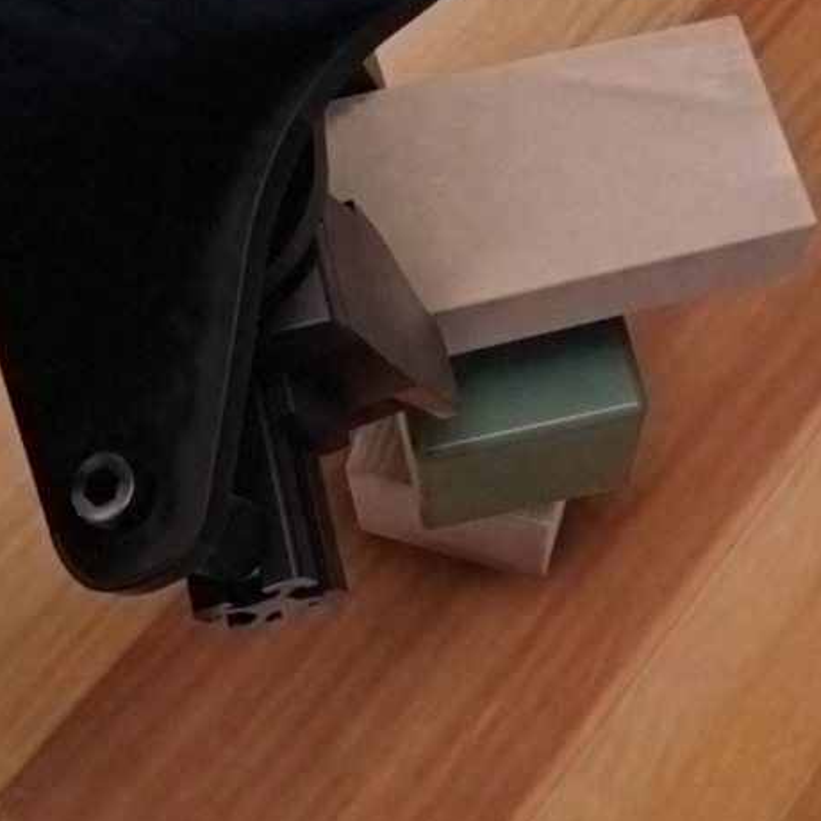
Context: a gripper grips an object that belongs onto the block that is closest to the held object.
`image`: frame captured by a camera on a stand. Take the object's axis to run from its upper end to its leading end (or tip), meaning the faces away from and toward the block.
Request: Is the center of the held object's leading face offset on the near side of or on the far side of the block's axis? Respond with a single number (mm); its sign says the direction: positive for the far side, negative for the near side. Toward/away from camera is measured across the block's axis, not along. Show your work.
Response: Leading end at x=410, y=249, block at x=508, y=330
Gap along the axis ≈ 10.9 mm
Pushed straight on, it lands at x=414, y=287
Its miss has a component of 46.4 px to the far side
Scale that way ≈ 7.23 px/mm
Offset = 46.4 / 7.23 = 6.4 mm
=> 6.4
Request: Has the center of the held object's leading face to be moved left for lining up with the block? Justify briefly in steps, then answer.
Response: Leading end at x=410, y=249, block at x=508, y=330
Gap along the axis ≈ 10.9 mm
Pushed straight on, it lands at x=414, y=287
Its miss has a component of 92.0 px left
Scale that way ≈ 7.93 px/mm
Offset = 92.0 / 7.93 = 11.6 mm
=> no
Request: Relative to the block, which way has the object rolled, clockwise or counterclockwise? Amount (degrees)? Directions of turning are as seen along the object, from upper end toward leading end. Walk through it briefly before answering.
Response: Across its leading end, its midline runs from x=37, y=334 to x=761, y=170
Matched to the block, that would run from x=36, y=327 to x=763, y=175
So it's rolled about 1° counterclockwise
=> 1 degree counterclockwise
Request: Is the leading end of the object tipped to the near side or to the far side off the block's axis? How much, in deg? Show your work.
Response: If it were straight, the object would be seen about 27° from end-on
It's seen about 26° from end-on
Its upper end leans 27 - 26 = 1° to the near side, so its leading end points to the far side
=> 1 degree to the far side
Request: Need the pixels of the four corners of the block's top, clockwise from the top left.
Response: x=366, y=252, x=594, y=205, x=656, y=411, x=414, y=465
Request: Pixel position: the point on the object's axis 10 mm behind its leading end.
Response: x=407, y=212
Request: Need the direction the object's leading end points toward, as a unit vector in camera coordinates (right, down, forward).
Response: [-0.03, 0.46, 0.89]
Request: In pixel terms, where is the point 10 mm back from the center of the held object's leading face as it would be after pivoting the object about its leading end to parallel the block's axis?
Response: x=407, y=211
